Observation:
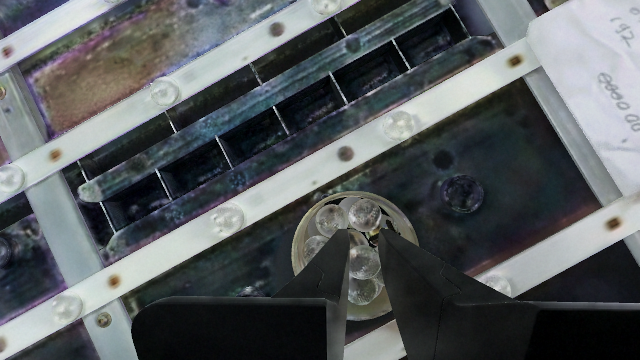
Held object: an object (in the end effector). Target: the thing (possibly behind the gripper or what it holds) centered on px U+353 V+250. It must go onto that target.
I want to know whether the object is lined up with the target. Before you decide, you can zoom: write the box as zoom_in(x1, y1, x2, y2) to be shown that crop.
zoom_in(310, 200, 410, 300)
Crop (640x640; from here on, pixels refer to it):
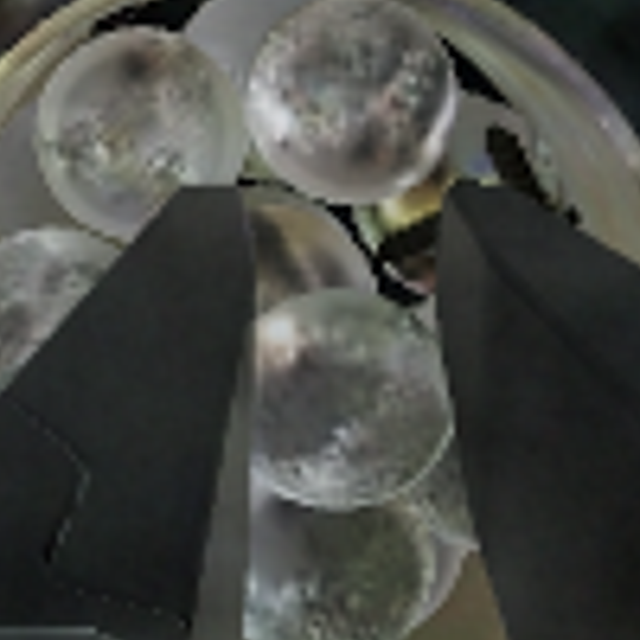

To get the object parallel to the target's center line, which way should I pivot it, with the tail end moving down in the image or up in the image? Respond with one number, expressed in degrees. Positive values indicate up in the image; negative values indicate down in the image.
18

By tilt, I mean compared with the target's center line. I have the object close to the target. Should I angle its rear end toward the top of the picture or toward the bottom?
Top

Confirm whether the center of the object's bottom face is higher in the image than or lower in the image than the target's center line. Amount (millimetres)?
lower, 2.7 mm

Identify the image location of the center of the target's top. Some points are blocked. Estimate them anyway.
[277, 323]

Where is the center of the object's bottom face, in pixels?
[336, 391]

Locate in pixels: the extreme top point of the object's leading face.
[340, 285]

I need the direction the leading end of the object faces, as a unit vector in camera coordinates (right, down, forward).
[0.04, -0.26, 0.96]

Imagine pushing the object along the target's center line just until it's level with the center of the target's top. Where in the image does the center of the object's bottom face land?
[322, 361]

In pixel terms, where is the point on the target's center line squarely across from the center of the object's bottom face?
[287, 351]

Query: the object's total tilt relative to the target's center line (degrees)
18 degrees
